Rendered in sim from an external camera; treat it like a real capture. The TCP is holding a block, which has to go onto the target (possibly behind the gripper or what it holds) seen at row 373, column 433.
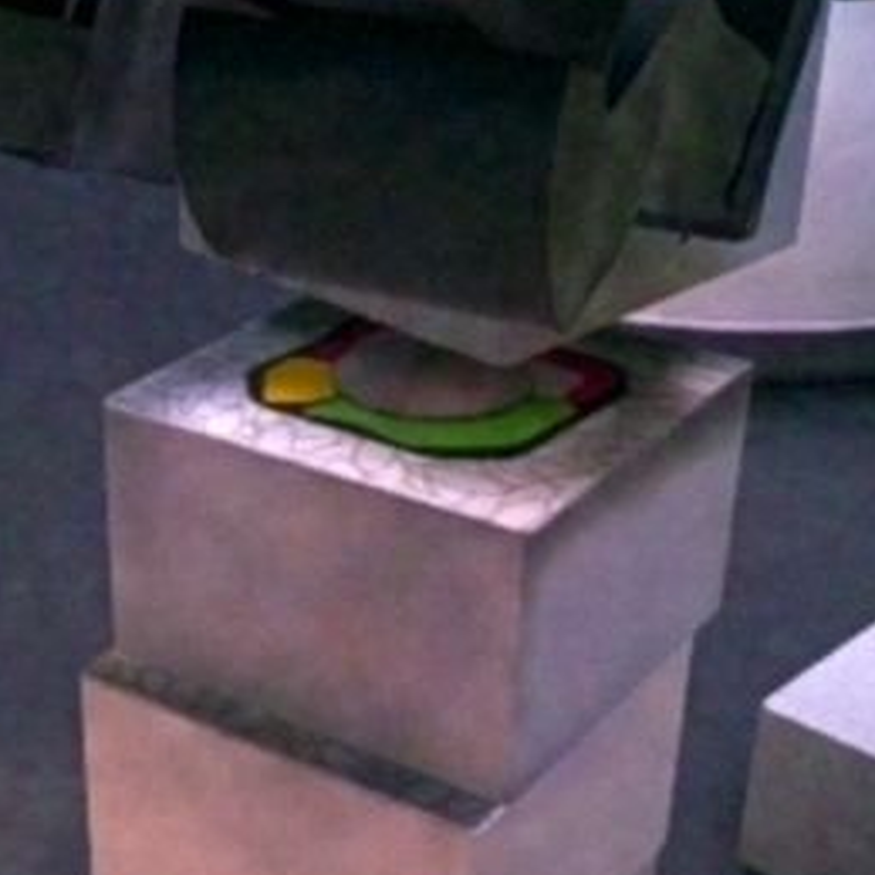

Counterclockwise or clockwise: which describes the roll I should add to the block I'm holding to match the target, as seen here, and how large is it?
Counterclockwise, 11°.
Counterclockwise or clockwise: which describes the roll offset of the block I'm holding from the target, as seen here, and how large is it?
Clockwise, 11°.
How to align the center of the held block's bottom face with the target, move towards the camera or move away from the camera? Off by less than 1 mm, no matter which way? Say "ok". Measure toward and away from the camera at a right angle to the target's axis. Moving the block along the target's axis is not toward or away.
Towards
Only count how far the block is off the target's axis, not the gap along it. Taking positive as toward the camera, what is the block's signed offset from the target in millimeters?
-17.7 mm
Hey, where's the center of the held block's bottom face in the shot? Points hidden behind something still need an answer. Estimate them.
[485, 251]
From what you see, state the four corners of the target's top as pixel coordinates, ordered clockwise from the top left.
[94, 393], [361, 257], [761, 353], [531, 529]
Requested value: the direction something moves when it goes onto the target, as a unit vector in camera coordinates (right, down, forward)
[0.01, 0.85, 0.52]
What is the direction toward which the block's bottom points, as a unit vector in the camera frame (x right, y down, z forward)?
[0.02, 0.85, 0.53]
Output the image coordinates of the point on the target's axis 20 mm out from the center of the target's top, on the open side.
[446, 117]
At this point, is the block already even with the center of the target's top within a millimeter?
No
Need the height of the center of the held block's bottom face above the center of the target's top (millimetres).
3.7
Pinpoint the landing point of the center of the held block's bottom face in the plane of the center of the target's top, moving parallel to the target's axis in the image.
[483, 293]
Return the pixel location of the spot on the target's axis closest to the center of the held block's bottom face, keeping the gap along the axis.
[436, 328]
